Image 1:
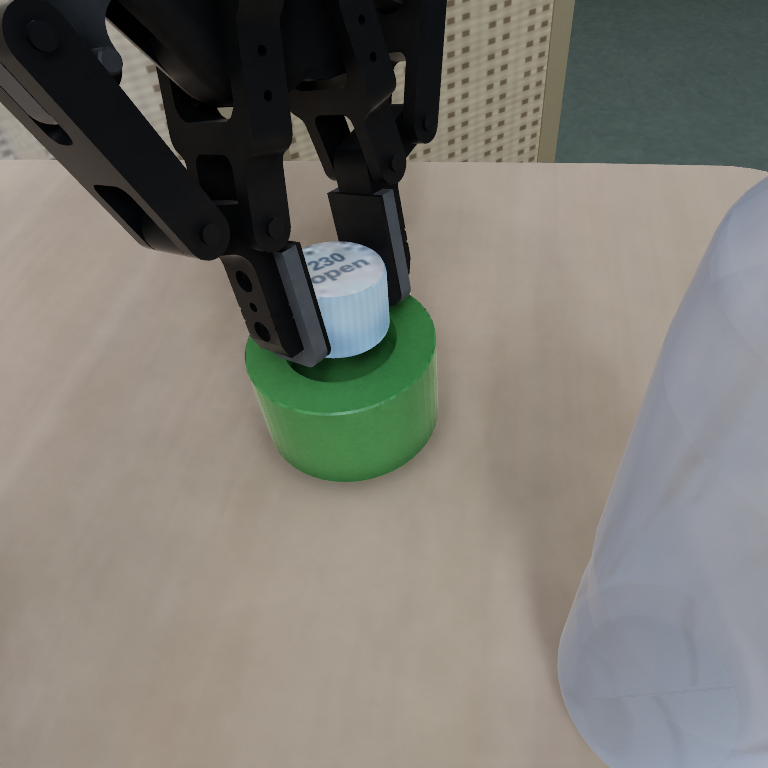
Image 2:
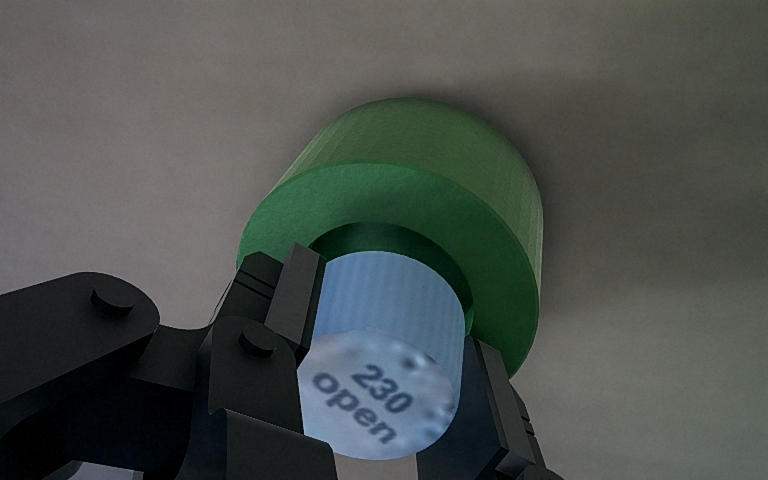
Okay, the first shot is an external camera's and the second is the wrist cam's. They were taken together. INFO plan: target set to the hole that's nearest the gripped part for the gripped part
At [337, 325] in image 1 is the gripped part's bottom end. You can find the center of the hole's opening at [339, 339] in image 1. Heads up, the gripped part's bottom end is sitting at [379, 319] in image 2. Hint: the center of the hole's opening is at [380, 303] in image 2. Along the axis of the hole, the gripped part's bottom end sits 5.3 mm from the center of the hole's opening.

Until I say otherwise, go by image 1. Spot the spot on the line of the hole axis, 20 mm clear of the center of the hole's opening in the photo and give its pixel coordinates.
[330, 293]

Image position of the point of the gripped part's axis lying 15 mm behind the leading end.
[334, 287]

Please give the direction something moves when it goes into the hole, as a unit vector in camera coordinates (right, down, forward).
[0.09, 0.66, 0.74]

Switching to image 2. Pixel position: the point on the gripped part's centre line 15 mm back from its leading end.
[370, 370]

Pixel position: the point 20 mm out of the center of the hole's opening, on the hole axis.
[357, 364]

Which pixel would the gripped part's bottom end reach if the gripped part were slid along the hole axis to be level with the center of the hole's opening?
[385, 304]

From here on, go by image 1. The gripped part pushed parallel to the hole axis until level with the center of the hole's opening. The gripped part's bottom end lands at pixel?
[340, 337]

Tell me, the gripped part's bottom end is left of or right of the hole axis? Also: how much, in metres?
0.0003 m right

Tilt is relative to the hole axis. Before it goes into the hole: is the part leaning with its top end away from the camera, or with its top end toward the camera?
away

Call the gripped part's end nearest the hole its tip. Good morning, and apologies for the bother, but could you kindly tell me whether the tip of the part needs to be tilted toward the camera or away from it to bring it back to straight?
Away

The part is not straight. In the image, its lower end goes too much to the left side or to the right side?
left

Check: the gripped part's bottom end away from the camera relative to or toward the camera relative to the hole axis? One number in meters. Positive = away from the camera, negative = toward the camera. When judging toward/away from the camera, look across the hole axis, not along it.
0.0009

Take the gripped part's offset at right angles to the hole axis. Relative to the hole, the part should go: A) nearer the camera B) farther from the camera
A

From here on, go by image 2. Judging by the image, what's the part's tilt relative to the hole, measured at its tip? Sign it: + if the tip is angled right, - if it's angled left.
-7°

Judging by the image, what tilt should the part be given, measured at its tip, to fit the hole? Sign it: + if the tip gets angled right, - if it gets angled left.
7°
